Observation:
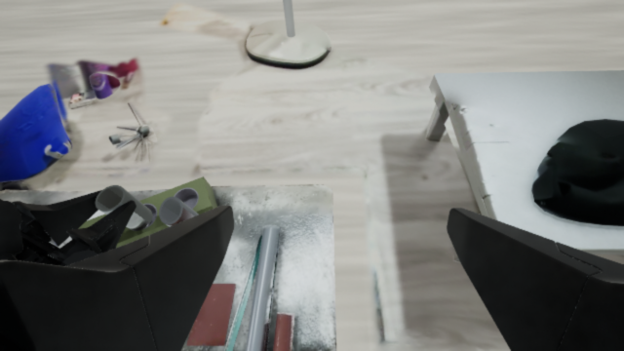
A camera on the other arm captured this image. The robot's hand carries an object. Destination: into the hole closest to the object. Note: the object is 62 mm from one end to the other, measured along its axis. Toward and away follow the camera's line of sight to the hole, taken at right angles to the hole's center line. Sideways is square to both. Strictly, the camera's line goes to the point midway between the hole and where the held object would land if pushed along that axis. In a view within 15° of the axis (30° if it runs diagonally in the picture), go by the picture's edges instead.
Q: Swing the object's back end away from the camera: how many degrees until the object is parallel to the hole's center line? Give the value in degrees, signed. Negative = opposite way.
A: 0

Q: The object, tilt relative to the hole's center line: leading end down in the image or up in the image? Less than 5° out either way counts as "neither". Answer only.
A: neither

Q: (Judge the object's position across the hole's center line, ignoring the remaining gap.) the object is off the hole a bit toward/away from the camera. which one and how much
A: toward, 7.5 mm

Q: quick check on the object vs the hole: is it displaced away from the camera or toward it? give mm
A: toward the camera, 7.5 mm

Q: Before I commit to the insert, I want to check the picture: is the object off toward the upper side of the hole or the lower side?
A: It's off toward the lower side in the picture.

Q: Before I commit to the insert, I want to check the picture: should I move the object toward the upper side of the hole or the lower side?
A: Move it toward the upper side in the picture.
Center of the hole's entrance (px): (143, 216)
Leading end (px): (140, 219)
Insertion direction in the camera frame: [0.04, 0.50, 0.87]
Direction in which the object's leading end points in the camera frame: [0.01, 0.53, 0.85]
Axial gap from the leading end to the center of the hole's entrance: 10.4 mm
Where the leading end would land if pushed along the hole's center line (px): (144, 221)
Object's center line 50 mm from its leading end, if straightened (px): (115, 203)
